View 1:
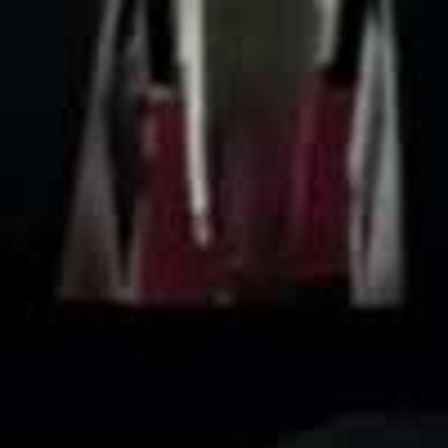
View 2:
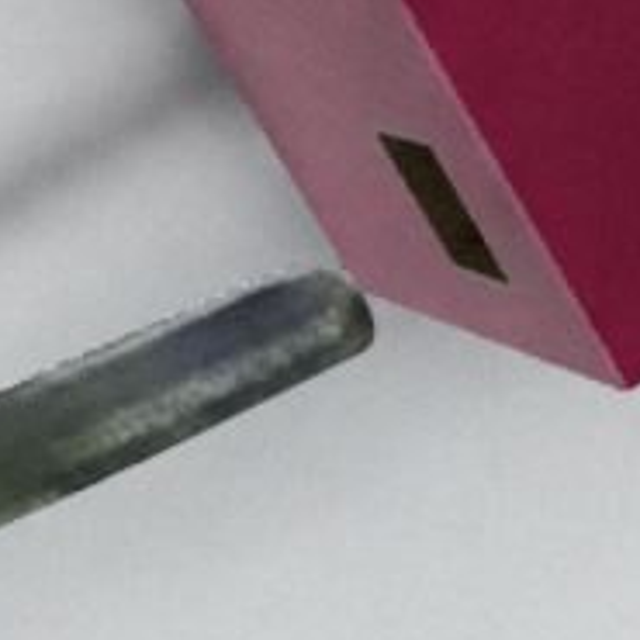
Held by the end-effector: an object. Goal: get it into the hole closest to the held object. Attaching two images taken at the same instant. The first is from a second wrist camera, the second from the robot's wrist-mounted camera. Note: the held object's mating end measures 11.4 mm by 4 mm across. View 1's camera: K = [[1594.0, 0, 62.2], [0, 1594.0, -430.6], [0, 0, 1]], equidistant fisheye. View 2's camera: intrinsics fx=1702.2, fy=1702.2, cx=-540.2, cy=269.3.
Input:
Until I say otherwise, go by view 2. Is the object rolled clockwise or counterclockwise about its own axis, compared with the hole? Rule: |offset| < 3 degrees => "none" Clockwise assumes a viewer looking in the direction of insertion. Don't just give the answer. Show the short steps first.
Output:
Across its leading end, its midline runs from (330, 252) to (381, 338)
Matched to the hole, that would run from (338, 253) to (372, 336)
So it's rolled about 26° counterclockwise
Answer: counterclockwise

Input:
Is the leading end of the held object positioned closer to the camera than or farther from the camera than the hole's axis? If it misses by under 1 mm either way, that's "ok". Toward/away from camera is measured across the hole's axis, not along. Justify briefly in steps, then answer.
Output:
View 2: leading end at (355, 295), hole at (441, 206)
View 1: leading end at (245, 259), hole at (292, 311)
Let g be the gap along the axis, d the offset away from view 2's camera, and s the offset downward in view 2
s ≈ 2.4 mm
In view 2 it looks 10.5 mm out along the axis: 0.94 g + 0.34 d = 10.5
In view 1 it looks 6.8 mm out along the axis: 0.38 g + 0.89 d - 0.25 s = 6.8
Solving: g = 9.7 mm, d = 4.2 mm
Answer: farther

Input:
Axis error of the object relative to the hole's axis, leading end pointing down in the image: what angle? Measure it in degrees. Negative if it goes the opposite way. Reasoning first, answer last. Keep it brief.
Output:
Leading end at (355, 295)
20 mm back along its center line: (154, 386)
If it were straight, that would be at (173, 415)
The difference has a component of 34.6 px up in the image
At about 10.95 px/mm, that's 34.6 / 10.95 = 3.2 mm
Its tail end leans asin(3.2 / 20) = 9° that way, so its leading end points down in the image
Answer: +9

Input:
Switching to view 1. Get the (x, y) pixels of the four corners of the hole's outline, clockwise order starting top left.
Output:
(219, 283), (363, 270), (367, 341), (220, 353)

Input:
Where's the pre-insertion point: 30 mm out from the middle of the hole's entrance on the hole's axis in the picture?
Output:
(263, 197)

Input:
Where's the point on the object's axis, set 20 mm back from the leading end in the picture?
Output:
(249, 162)

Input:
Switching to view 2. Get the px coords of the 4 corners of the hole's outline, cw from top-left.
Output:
(373, 130), (427, 142), (512, 286), (455, 267)

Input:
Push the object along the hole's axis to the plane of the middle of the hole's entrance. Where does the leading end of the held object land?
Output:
(444, 236)

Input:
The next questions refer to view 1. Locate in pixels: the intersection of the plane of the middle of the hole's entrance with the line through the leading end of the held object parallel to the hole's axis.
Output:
(255, 292)

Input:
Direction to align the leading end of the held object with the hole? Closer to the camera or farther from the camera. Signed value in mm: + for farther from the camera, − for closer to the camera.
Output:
-3.5

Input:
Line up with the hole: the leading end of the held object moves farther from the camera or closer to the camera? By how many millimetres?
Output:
3.5 mm closer

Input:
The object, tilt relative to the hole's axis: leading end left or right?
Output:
left

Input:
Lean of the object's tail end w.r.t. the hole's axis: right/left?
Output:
right
